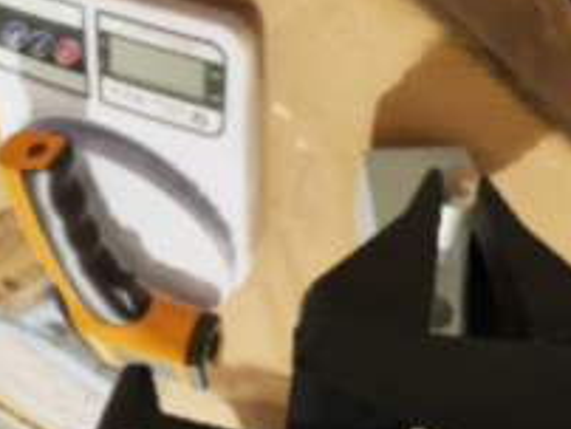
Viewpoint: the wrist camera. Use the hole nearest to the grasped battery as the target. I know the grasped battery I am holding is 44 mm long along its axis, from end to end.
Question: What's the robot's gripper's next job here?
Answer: Swing the grasped battery's rear end 13 degrees away from the viewer, pivoting on its leading end. Shift the grasped battery 3.3 mm to the right. Then push it straight in.
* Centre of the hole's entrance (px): (432, 311)
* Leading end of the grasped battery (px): (440, 252)
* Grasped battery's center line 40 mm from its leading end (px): (457, 191)
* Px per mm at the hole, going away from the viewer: 2.5
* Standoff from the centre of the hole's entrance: 34.1 mm
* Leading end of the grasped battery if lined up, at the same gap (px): (451, 254)
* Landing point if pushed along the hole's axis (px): (422, 309)
